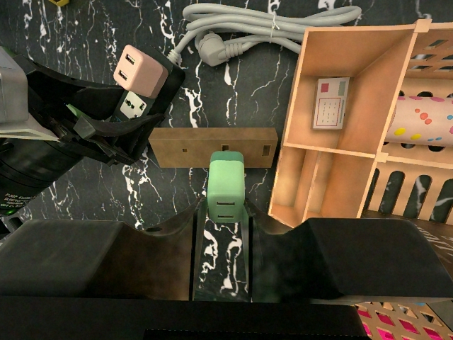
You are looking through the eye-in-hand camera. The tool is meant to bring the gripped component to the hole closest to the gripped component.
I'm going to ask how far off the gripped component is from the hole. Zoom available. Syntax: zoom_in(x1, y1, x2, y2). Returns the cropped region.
zoom_in(180, 100, 280, 200)
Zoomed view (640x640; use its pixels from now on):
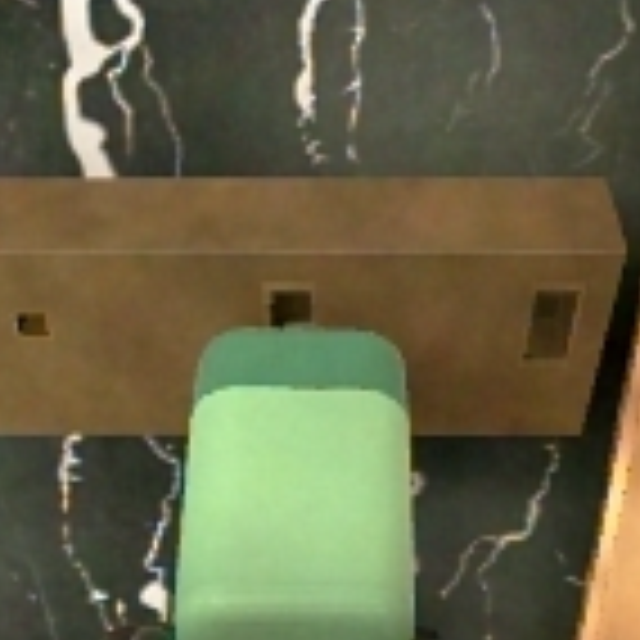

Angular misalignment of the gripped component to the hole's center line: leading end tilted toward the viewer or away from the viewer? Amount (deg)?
1° away

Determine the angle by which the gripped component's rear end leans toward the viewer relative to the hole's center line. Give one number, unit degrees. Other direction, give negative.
1

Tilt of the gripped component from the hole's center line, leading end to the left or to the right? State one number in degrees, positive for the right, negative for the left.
0

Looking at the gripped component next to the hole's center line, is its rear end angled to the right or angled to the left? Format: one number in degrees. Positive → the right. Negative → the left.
0

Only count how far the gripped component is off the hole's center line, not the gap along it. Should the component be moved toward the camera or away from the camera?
away from the camera

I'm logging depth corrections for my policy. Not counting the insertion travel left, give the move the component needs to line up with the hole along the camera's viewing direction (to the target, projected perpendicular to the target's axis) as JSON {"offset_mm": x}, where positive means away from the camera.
{"offset_mm": 9.0}

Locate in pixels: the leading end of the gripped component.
(302, 358)

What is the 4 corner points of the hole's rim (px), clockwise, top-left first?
(267, 291), (311, 291), (311, 359), (270, 359)

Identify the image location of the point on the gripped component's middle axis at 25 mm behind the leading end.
(299, 478)

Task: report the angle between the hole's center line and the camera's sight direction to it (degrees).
40

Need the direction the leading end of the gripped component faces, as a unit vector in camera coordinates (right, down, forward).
[0.02, -0.71, 0.70]

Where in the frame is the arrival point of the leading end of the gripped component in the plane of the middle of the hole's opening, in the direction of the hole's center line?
(304, 284)

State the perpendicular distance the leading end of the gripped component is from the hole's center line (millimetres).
9.3
